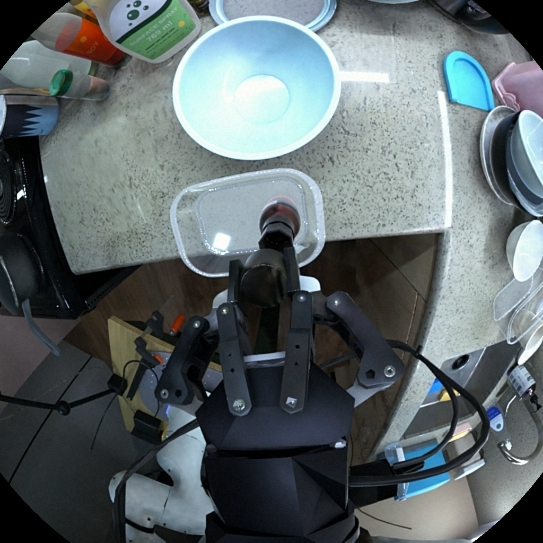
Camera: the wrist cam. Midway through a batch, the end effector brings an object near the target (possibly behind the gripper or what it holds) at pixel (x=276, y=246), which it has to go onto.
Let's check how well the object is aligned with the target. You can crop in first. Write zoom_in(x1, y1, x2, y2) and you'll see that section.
zoom_in(220, 230, 320, 330)
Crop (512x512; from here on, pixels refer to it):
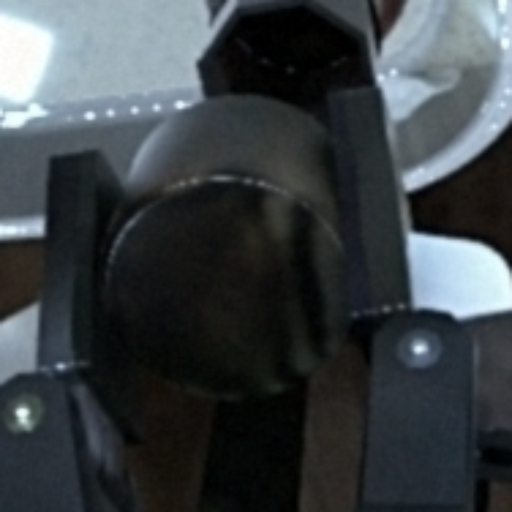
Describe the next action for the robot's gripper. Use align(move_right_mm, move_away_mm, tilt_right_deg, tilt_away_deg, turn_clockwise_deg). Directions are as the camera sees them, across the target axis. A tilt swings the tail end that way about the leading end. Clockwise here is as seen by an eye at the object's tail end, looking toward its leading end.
align(3.2, -12.5, -1, -1, 0)
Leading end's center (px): (243, 204)
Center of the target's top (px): (288, 83)
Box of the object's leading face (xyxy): [129, 93, 360, 304]
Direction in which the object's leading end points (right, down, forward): [0.06, -0.46, 0.89]
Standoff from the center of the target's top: 19.2 mm
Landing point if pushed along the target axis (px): (254, 152)
